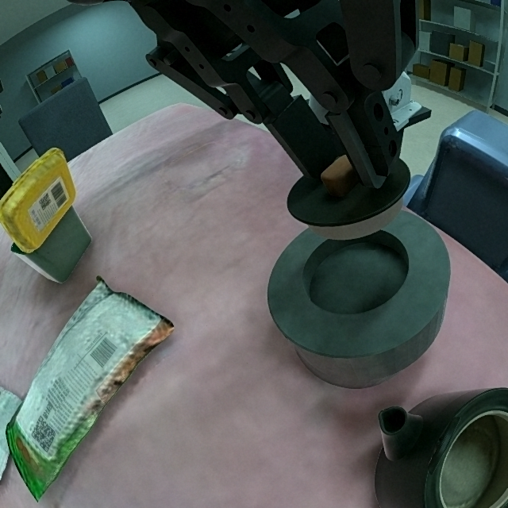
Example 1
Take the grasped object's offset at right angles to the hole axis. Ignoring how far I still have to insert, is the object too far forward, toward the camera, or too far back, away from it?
It's too far back.
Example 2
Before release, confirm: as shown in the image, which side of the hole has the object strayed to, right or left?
Right
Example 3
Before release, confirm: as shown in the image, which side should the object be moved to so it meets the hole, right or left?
Left
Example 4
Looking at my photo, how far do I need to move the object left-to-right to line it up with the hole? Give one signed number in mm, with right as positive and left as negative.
-9 mm
